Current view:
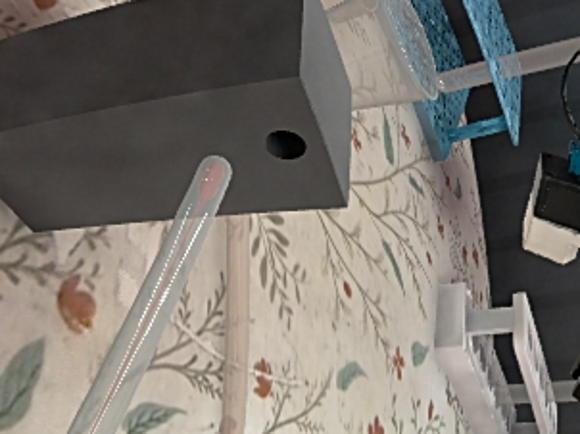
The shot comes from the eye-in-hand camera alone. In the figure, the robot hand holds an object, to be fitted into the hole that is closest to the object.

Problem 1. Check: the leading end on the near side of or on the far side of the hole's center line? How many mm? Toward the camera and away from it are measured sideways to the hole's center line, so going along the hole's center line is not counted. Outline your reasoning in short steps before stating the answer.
Leading end at [219, 162], hole at [285, 145]
Gap along the axis ≈ 3.3 mm
Pushed straight in, it lands at [222, 146]
Its miss has a component of 12.9 px to the far side
Scale that way ≈ 4.1 px/mm
Offset = 12.9 / 4.1 = 3.1 mm
Answer: far side, 3.1 mm
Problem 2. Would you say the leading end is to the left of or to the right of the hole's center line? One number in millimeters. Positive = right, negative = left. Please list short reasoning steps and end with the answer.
Leading end at [219, 162], hole at [285, 145]
Gap along the axis ≈ 3.3 mm
Pushed straight in, it lands at [222, 146]
Its miss has a component of 62.3 px left
Scale that way ≈ 6.22 px/mm
Offset = 62.3 / 6.22 = 10.0 mm
Answer: -10.0
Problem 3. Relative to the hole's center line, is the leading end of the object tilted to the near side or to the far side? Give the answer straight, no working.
far side
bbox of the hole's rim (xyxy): [264, 130, 306, 159]
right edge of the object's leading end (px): [233, 166]
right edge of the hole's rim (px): [306, 149]
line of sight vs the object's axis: 42°
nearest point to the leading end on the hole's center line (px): [283, 161]
